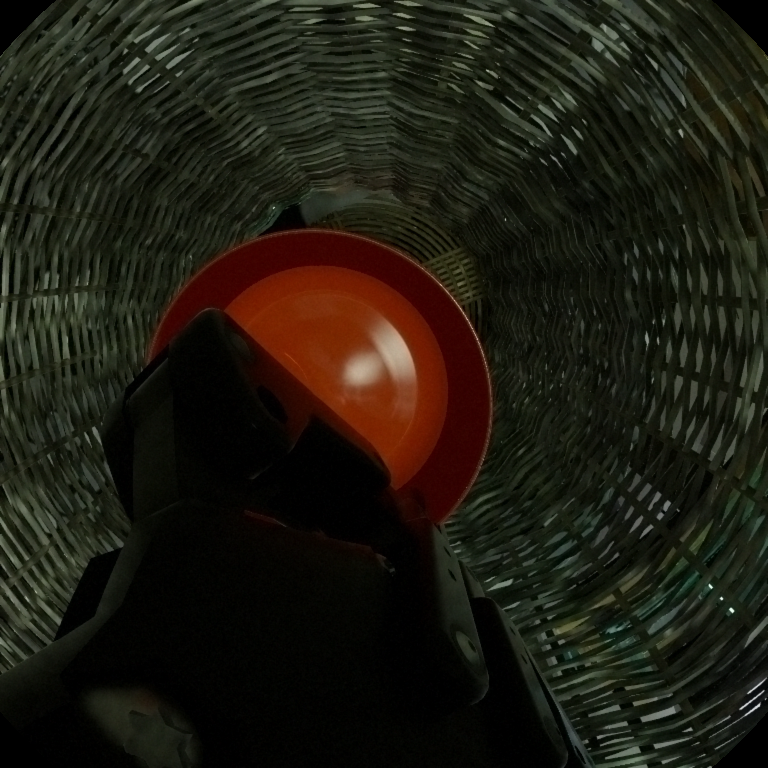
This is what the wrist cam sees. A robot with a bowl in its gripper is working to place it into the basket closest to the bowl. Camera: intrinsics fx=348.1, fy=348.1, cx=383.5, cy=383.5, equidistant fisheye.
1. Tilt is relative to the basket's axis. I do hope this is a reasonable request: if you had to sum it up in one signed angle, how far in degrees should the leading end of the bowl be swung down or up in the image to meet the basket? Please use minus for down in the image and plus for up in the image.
+5°

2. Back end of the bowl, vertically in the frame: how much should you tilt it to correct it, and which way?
5°, down

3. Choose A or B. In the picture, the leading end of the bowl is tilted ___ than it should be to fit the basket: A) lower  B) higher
A

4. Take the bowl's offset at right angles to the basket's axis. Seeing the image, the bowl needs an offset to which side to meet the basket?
The right

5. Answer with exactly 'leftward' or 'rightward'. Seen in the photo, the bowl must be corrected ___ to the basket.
rightward

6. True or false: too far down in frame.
True
